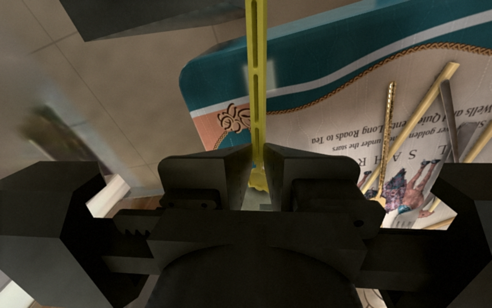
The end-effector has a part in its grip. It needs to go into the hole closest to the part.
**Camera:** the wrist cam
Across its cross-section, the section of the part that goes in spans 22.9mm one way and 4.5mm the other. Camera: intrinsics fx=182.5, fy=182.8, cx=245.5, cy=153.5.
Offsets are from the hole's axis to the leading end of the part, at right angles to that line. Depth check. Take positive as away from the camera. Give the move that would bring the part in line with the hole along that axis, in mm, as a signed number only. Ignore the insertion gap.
-15
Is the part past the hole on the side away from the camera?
Yes
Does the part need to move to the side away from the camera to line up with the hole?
No
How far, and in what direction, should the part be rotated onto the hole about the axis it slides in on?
18 degrees counterclockwise
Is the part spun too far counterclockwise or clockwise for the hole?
Clockwise
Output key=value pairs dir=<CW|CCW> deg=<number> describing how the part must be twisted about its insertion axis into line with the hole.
dir=CCW deg=18
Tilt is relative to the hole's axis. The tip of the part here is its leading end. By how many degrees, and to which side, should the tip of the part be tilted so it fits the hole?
4° to the right
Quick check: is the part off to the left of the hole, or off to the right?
It's off to the left.
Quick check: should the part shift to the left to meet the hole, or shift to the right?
It should shift to the right.
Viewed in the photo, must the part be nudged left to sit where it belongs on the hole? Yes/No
No
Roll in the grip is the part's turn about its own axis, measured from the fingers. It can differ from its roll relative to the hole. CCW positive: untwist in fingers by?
+20°
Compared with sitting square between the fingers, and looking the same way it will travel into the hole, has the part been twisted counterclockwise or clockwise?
clockwise
